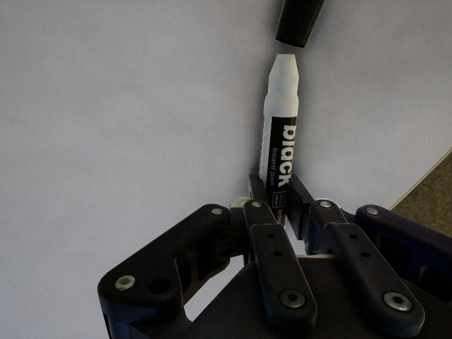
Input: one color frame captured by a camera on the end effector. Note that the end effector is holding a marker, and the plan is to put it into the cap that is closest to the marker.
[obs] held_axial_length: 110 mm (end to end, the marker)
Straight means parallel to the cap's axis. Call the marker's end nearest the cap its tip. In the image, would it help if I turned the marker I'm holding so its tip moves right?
Yes

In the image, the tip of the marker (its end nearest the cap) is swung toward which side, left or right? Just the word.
left

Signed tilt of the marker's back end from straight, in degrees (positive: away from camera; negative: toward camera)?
+3.2°

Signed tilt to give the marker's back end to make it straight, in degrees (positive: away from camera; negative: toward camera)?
-3.2°

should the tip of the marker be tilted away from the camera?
yes
